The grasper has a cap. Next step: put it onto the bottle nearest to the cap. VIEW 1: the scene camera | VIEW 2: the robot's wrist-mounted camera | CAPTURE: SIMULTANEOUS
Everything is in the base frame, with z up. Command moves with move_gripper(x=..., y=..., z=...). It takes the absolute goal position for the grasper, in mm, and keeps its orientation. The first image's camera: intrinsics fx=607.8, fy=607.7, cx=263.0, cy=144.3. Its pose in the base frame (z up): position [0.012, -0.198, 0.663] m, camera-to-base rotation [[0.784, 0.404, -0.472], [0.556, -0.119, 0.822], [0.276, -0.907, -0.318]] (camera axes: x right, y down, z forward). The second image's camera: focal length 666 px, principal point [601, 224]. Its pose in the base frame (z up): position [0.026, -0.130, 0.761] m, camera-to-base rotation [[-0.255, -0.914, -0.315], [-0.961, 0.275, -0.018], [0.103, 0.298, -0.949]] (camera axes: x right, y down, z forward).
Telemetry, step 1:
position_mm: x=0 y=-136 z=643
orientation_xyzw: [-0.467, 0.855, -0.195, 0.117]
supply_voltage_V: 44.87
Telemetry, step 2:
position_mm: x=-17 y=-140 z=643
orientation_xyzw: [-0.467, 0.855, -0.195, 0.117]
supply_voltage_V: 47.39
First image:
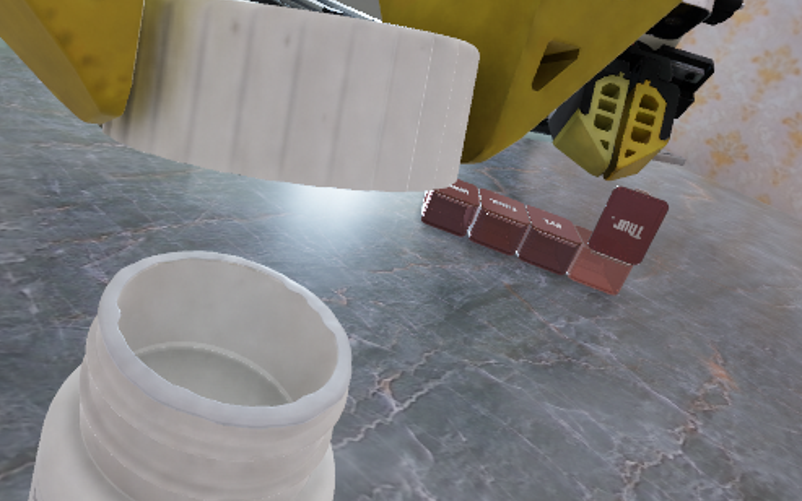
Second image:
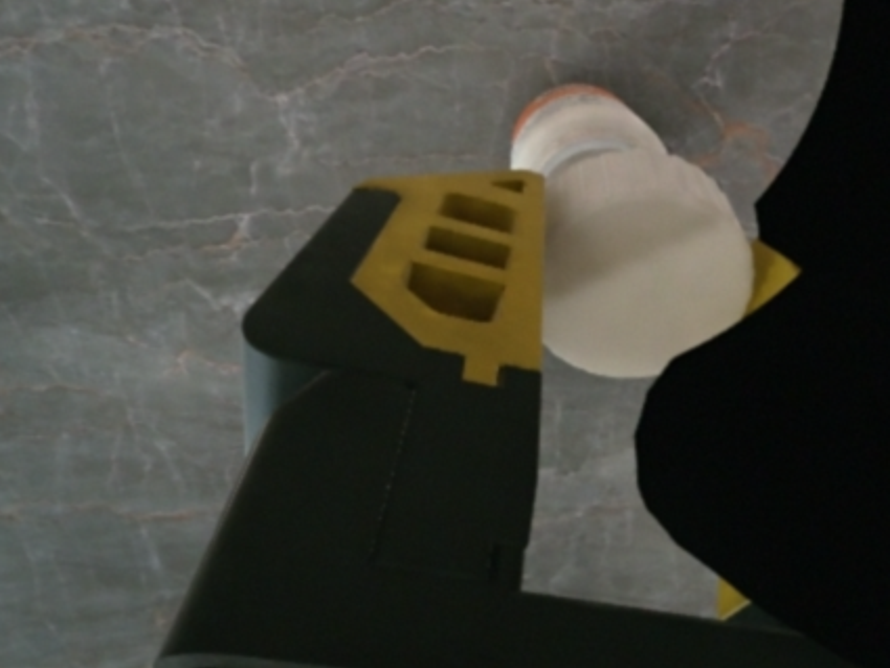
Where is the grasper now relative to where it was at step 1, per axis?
x=-17 y=-4 z=0
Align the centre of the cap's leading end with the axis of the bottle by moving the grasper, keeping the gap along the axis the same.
move_gripper(x=-17, y=-137, z=643)
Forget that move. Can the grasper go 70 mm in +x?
move_gripper(x=53, y=-140, z=643)
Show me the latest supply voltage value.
47.39 V
